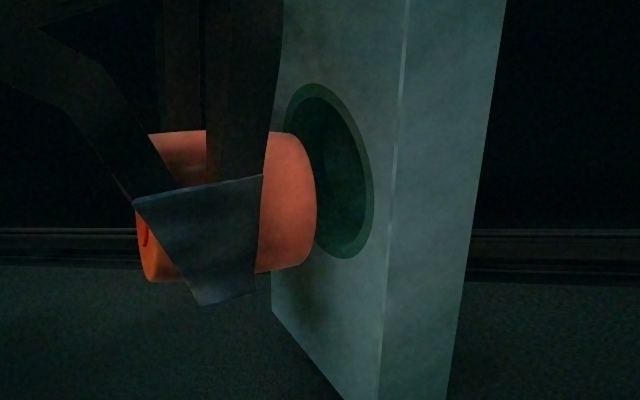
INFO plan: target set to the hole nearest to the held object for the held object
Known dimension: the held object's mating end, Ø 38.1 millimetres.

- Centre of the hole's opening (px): (323, 173)
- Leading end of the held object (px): (292, 199)
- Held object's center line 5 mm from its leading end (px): (274, 200)
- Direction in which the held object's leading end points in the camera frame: [0.92, -0.06, 0.39]
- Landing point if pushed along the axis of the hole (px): (317, 192)
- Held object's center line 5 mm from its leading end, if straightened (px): (275, 203)
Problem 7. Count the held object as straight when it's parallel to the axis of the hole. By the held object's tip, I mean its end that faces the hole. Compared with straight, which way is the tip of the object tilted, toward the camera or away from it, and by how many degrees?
Toward the camera, 4°
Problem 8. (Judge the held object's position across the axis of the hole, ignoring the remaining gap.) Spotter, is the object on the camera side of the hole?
No
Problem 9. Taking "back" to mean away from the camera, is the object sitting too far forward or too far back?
too far back
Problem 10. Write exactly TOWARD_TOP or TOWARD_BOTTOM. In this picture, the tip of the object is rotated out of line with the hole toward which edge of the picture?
TOWARD_BOTTOM
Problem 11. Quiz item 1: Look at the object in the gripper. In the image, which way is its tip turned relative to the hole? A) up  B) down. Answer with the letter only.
B
